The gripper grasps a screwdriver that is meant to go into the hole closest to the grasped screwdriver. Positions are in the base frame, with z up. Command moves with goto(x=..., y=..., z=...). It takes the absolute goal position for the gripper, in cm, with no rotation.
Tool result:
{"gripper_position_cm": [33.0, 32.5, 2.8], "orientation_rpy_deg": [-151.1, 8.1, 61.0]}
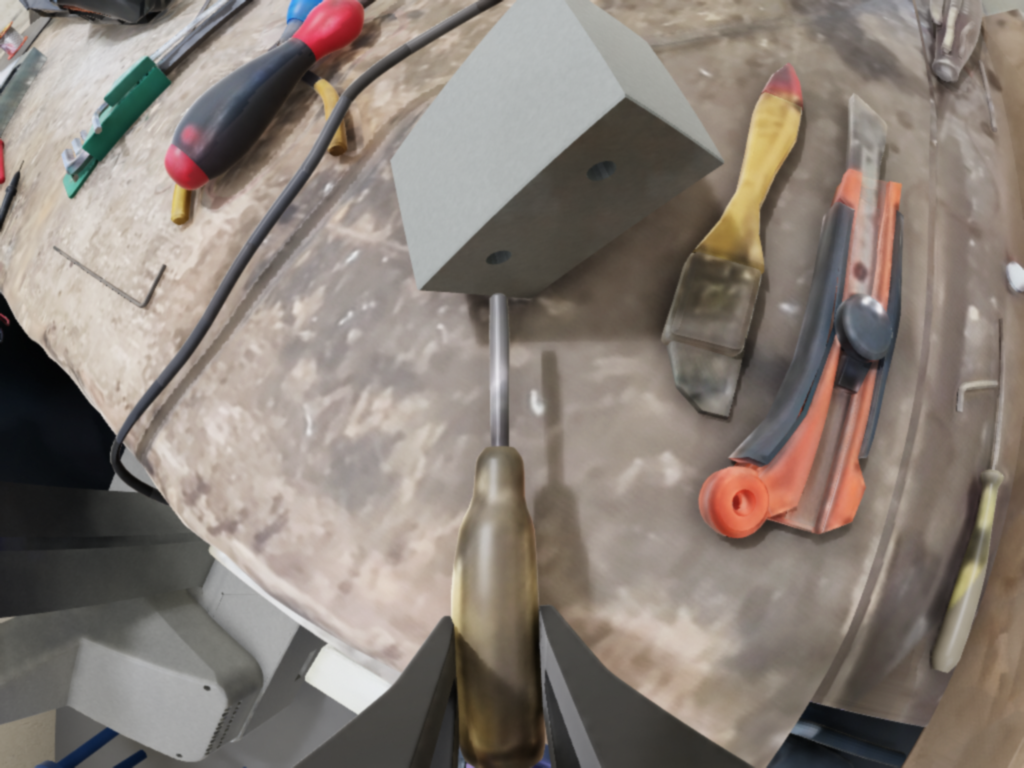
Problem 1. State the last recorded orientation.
[-151.1, 8.1, 61.0]

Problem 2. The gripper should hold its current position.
goto(x=33.0, y=32.5, z=2.8)
